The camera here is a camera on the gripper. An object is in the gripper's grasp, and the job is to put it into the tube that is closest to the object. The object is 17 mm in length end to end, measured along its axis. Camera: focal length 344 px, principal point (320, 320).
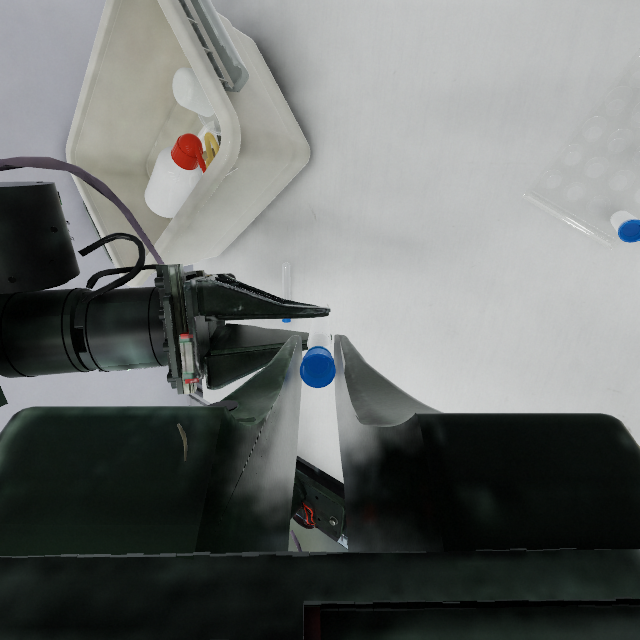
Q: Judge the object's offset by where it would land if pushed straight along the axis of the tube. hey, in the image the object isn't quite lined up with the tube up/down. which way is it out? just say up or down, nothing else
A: up
